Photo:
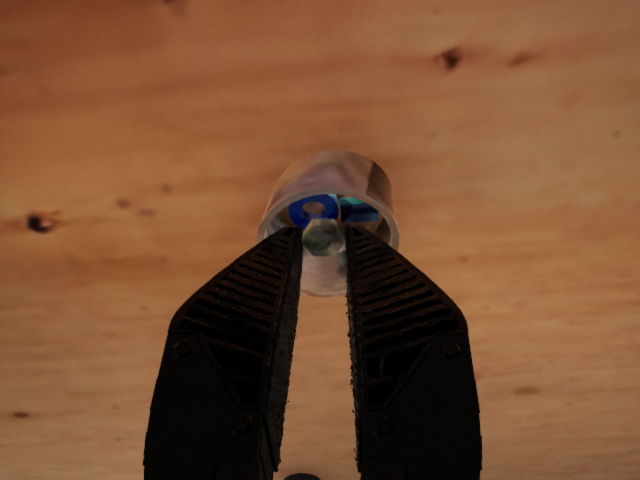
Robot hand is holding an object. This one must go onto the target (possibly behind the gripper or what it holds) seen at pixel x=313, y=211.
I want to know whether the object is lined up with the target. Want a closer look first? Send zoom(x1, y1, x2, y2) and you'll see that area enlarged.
zoom(250, 150, 380, 280)
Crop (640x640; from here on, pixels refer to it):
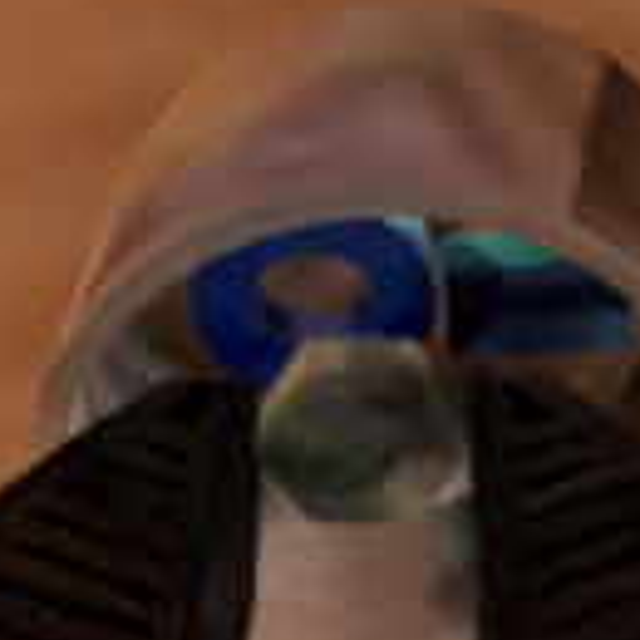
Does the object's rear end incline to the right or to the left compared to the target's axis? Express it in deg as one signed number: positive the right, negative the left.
-1
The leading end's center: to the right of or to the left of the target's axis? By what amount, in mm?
right, 3.3 mm
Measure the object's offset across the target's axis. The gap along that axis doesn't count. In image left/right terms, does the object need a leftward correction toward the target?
Yes
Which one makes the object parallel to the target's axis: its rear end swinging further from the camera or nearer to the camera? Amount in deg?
nearer, 5°
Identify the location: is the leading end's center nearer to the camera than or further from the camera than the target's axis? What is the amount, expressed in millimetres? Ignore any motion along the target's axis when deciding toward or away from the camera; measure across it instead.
further, 2.4 mm
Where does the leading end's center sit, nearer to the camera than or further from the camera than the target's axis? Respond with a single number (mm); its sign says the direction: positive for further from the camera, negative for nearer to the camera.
2.4
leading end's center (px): (363,404)
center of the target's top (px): (314,304)
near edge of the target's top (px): (315,202)
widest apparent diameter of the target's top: 248 px
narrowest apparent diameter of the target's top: 196 px
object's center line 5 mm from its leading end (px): (360,461)
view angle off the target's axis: 38°
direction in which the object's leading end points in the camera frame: [0.03, -0.71, 0.70]
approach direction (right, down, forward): [0.01, -0.65, 0.76]
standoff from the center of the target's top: 7.0 mm
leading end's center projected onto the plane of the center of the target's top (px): (364,335)
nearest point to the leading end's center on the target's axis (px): (311,372)
